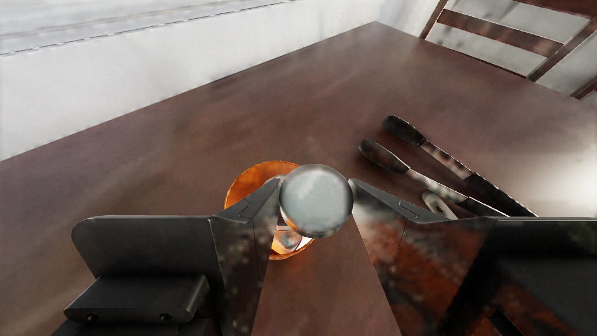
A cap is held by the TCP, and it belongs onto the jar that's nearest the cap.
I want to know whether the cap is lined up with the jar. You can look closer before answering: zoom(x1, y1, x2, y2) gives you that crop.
zoom(210, 130, 380, 300)
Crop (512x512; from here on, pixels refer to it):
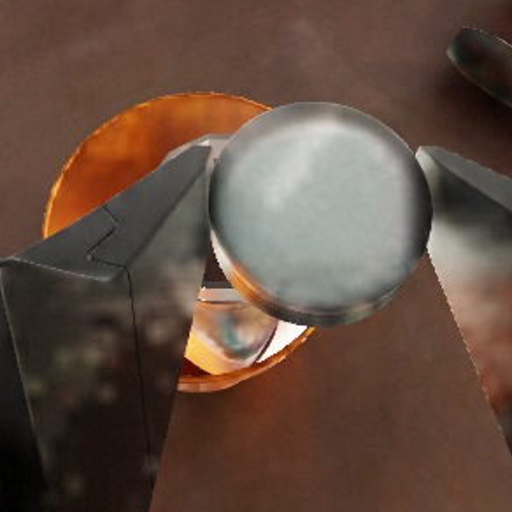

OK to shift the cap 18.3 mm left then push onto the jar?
Not yet. Tilt the cap's rear end 4° right, pivoting on its bottom. Then make that move, and push it straight on.

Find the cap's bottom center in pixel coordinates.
(313, 219)

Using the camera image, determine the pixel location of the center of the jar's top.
(226, 205)

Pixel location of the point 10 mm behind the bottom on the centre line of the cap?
(319, 198)

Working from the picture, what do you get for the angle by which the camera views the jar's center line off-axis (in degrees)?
24°

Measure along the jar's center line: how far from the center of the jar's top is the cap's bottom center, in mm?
4.2 mm

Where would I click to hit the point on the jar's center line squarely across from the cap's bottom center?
(227, 196)

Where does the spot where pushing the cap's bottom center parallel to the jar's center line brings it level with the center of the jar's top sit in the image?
(310, 227)
